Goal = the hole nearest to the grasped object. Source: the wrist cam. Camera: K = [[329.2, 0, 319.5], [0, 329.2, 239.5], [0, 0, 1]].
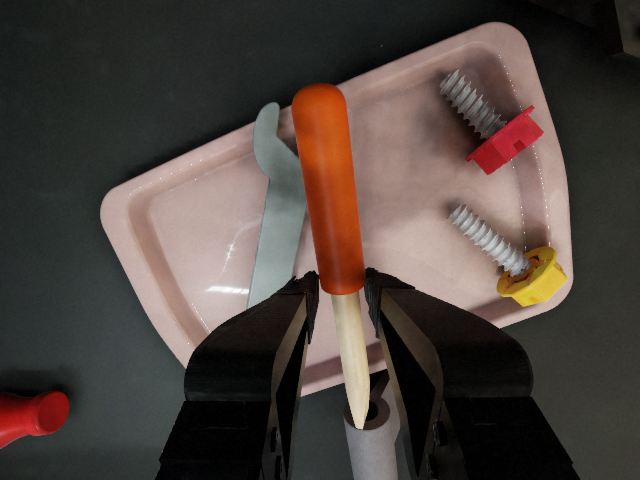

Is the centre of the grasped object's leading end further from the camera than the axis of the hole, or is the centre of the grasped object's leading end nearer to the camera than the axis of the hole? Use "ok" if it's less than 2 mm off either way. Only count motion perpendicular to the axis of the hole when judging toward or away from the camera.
nearer
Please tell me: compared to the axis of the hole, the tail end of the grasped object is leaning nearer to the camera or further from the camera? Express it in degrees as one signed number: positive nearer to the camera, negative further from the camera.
3
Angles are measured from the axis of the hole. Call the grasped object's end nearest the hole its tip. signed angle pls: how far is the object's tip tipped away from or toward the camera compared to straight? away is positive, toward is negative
+3°
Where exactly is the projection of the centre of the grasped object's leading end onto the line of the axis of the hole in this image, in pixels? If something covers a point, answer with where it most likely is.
(365, 405)
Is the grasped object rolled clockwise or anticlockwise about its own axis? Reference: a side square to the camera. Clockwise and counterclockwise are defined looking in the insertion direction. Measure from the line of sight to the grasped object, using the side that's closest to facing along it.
clockwise
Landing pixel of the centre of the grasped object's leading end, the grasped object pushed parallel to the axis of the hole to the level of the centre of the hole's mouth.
(363, 424)
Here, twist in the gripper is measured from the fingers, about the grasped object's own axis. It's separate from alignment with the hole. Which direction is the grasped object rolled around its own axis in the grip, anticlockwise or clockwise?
clockwise
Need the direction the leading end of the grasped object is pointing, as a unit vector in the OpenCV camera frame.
[0.15, 0.93, 0.34]
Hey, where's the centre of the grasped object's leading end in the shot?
(362, 418)
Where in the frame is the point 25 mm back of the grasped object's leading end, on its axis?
(357, 380)
